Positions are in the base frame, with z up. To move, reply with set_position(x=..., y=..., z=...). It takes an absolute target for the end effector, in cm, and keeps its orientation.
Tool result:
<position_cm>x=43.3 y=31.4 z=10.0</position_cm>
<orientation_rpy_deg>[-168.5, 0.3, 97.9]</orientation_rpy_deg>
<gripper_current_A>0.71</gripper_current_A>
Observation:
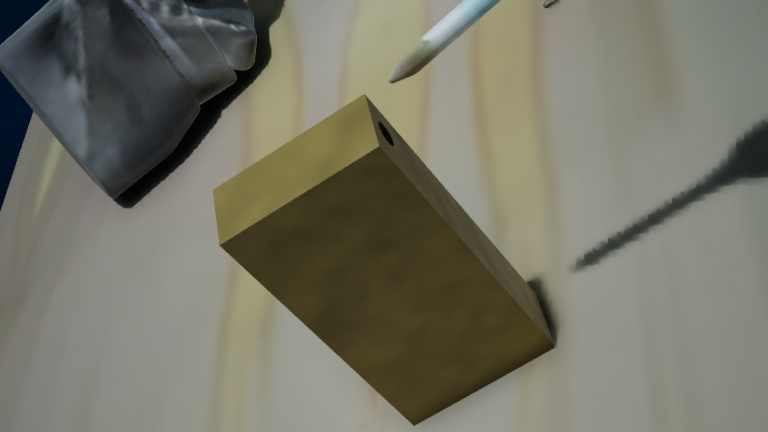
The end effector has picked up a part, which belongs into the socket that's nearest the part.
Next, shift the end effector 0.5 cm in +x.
set_position(x=43.8, y=31.4, z=10.0)

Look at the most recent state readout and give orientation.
[-168.5, 0.3, 97.9]
